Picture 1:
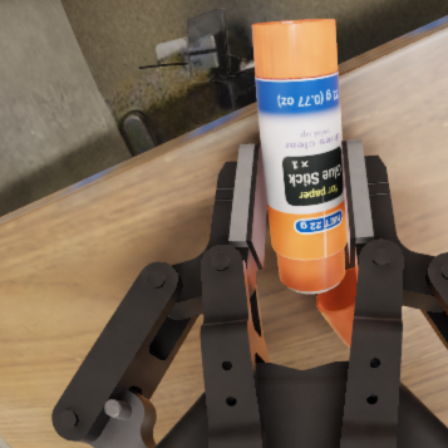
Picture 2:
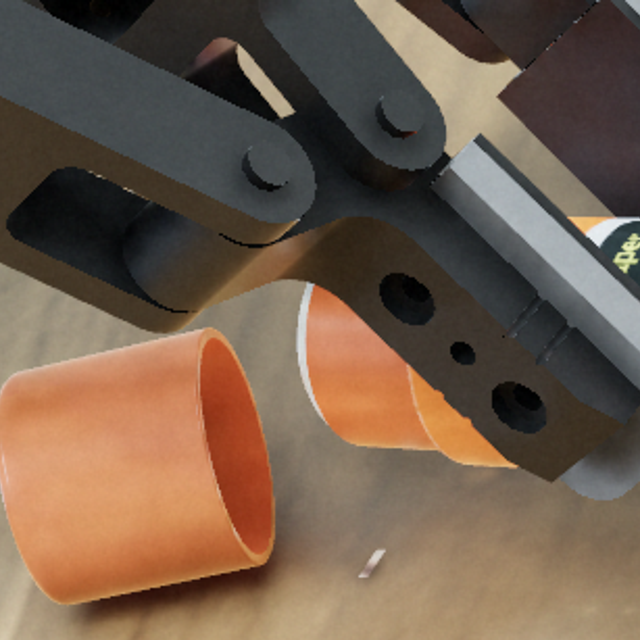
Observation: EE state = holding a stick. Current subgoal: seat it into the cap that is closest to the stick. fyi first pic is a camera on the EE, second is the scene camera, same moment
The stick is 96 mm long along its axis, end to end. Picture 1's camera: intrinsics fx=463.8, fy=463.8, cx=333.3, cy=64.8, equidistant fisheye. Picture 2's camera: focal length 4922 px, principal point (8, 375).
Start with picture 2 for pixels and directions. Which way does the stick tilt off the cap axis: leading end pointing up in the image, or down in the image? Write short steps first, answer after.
Leading end at (350, 334)
10 mm back along its center line: (425, 337)
If it were straight, that would be at (436, 315)
The difference has a component of 19.8 px down in the image
At about 9.0 px/mm, that's 19.8 / 9.0 = 2.2 mm
Its tail end leans asin(2.2 / 10) = 13° that way, so its leading end points up in the image
So: Up
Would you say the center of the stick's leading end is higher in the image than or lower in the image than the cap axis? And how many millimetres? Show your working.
Leading end at (350, 334), cap at (236, 445)
Gap along the axis ≈ 15.3 mm
Pushed straight in, it lands at (221, 363)
Its miss has a component of 83.4 px up in the image
Scale that way ≈ 8.87 px/mm
Offset = 83.4 / 8.87 = 9.4 mm
So: Higher, 9.4 mm
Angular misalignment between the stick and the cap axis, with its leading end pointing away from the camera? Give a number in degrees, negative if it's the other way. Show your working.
If it were straight, the stick would be seen about 77° from end-on
It's seen about 55° from end-on
Its tail end leans 77 - 55 = 22° towards the camera, so its leading end points away from the camera
So: 22
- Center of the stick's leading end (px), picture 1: (312, 278)
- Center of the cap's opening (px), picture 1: (345, 288)
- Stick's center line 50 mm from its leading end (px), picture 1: (302, 155)
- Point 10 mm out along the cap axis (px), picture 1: (333, 271)
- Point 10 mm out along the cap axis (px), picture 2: (321, 427)
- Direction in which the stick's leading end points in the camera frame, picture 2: [-0.78, -0.04, 0.62]
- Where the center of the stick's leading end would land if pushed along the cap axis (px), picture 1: (332, 305)
